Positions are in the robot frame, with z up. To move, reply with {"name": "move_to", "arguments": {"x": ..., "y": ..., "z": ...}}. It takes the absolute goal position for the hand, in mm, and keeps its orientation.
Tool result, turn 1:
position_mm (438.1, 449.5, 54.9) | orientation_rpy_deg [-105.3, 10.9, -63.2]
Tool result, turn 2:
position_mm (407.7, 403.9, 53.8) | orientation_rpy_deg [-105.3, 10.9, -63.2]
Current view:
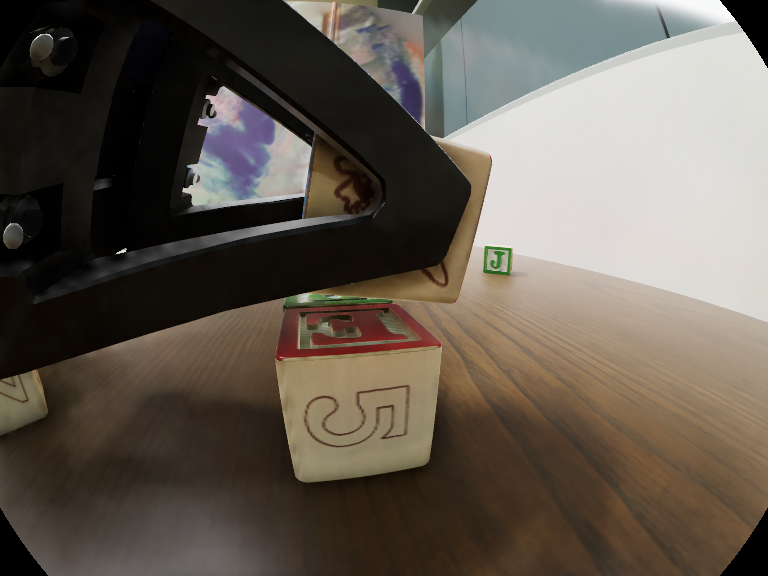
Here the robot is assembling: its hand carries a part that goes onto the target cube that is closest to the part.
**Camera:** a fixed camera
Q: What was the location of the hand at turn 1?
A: (438.1, 449.5, 54.9)

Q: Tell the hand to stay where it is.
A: {"name": "move_to", "arguments": {"x": 407.7, "y": 403.9, "z": 53.8}}

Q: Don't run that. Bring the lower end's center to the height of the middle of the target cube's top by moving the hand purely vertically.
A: {"name": "move_to", "arguments": {"x": 407.7, "y": 403.9, "z": 43.8}}
